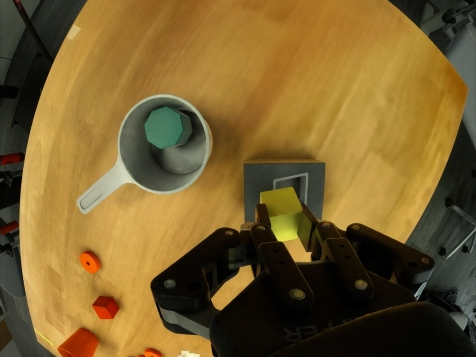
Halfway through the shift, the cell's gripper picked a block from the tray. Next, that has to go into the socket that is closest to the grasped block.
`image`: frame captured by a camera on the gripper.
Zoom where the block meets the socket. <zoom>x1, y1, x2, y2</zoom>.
<zoom>210, 140, 320, 250</zoom>
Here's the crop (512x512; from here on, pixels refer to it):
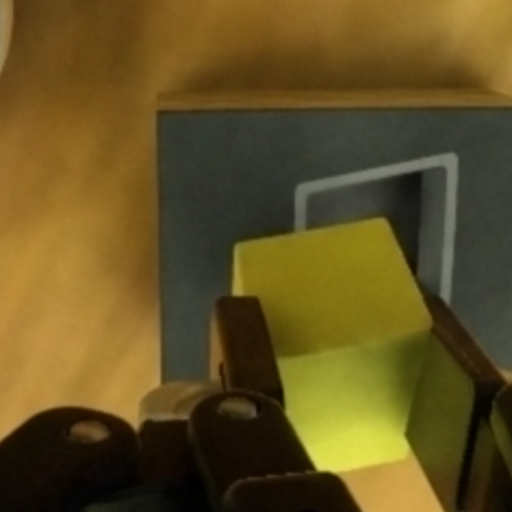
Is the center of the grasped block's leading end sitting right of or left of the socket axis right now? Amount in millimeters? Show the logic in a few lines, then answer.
Leading end at (305,290), socket at (375,249)
Gap along the axis ≈ 20.0 mm
Pushed straight in, it lands at (292,261)
Its miss has a component of 82.3 px left
Scale that way ≈ 4.78 px/mm
Offset = 82.3 / 4.78 = 17.2 mm
=> Left, 17.2 mm
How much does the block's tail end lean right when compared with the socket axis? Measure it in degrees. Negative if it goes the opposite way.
2
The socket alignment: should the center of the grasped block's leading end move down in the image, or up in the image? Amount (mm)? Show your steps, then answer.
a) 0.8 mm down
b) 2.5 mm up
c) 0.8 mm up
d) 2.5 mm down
Leading end at (305,290), socket at (375,249)
Gap along the axis ≈ 20.0 mm
Pushed straight in, it lands at (292,261)
Its miss has a component of 11.6 px down in the image
Scale that way ≈ 4.7 px/mm
Offset = 11.6 / 4.7 = 2.5 mm
=> b
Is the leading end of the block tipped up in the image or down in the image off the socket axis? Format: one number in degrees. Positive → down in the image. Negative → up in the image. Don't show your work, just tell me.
-20
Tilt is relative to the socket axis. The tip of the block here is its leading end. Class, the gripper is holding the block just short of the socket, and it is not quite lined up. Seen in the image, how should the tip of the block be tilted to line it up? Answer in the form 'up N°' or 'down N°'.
down 20°
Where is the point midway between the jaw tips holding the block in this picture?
(324,347)
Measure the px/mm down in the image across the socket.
4.7
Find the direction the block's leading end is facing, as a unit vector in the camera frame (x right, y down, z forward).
[0.00, -0.51, 0.86]
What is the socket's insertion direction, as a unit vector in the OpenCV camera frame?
[0.03, -0.19, 0.98]
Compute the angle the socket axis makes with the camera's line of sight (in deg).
19°
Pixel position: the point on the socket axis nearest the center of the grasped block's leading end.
(396,277)
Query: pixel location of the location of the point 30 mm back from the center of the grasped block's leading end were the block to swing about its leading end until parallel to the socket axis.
(331,346)
